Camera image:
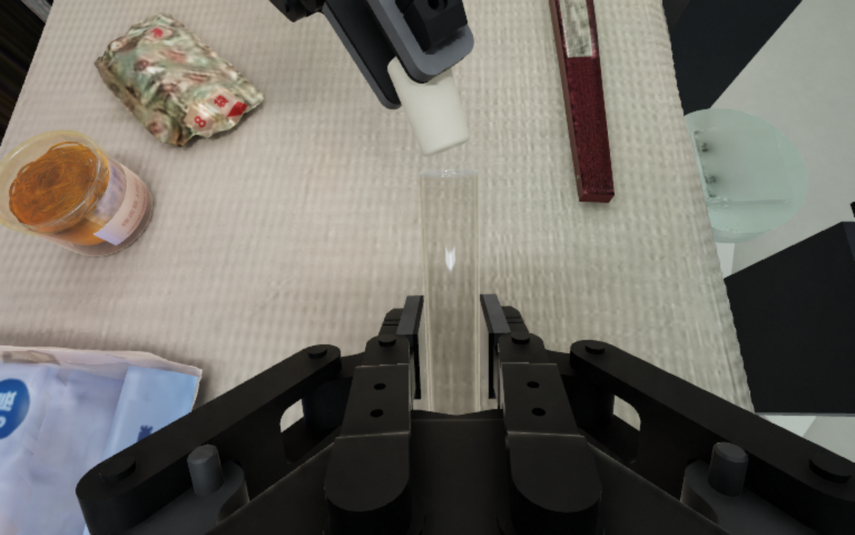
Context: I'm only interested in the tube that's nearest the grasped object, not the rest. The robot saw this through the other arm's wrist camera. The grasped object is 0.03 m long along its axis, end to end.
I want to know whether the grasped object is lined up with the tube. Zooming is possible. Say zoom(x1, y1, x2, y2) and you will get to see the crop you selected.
zoom(370, 70, 520, 220)
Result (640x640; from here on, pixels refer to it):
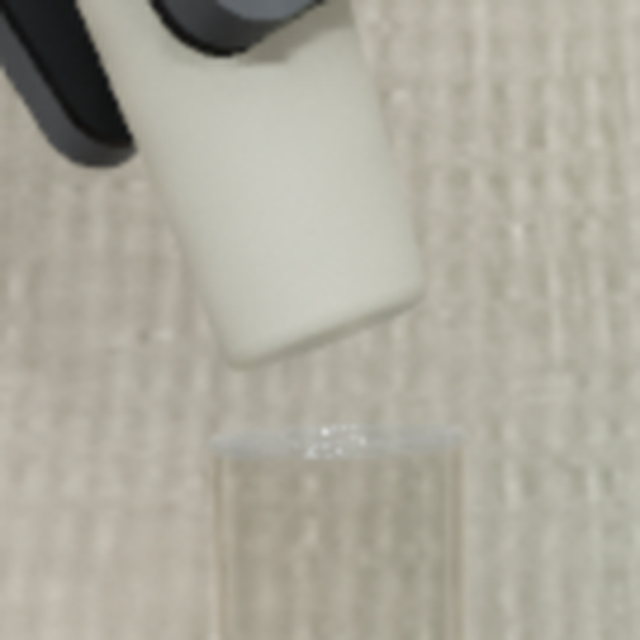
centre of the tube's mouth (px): (335, 432)
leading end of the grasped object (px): (330, 338)
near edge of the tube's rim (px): (336, 440)
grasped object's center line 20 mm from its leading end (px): (240, 74)
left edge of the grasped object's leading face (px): (229, 376)
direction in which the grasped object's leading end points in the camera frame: [0.34, 0.92, 0.18]
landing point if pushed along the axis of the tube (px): (332, 433)

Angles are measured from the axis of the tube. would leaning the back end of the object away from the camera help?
no

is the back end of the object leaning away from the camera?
yes

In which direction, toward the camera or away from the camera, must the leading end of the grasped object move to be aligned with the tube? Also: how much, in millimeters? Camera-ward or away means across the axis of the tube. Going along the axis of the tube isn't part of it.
Hard to tell from this view: probably between 13.0 mm toward and 10.0 mm away. A closer look or another angle would help.

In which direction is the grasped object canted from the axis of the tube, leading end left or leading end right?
right

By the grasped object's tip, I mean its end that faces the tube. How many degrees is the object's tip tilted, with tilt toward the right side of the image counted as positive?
18.0°

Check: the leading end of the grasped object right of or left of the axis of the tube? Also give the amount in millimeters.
left, 0.3 mm
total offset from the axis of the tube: 0.8 mm
